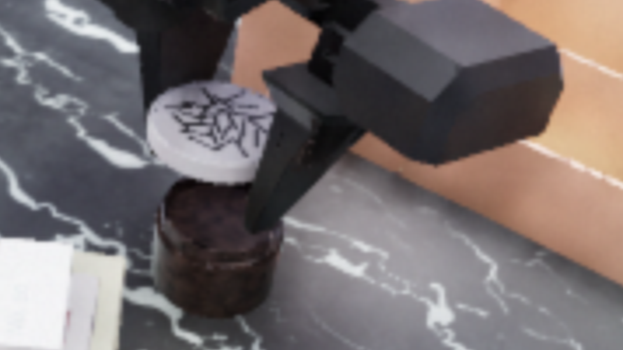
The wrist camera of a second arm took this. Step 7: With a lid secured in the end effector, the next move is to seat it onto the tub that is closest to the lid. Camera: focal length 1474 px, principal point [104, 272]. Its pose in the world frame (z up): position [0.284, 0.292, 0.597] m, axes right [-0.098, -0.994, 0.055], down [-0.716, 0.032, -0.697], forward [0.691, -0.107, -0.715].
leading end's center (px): [217, 140]
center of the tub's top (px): [222, 209]
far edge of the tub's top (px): [227, 170]
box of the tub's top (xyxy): [163, 170, 281, 251]
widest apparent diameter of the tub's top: 119 px
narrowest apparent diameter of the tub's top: 81 px
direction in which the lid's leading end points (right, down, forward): [-0.08, 0.75, 0.66]
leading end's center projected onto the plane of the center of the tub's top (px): [209, 200]

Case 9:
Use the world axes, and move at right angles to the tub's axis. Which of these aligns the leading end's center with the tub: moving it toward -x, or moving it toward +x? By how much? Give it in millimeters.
-x, 5.1 mm

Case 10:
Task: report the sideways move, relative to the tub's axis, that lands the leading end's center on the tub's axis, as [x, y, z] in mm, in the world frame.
[-5.1, -3.9, 0.0]

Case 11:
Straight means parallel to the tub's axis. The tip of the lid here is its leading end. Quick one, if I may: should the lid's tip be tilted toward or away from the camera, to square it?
Away

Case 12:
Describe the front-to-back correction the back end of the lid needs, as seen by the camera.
Leaning toward the camera

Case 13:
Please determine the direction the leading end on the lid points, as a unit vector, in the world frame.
[-0.08, 0.03, -1.00]

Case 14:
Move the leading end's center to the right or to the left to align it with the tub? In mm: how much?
right, 5.0 mm

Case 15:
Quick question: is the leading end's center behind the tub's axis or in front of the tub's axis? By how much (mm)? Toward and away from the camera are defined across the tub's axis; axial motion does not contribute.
behind, 3.9 mm

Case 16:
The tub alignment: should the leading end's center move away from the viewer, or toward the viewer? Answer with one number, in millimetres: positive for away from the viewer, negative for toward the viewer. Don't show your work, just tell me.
-3.9
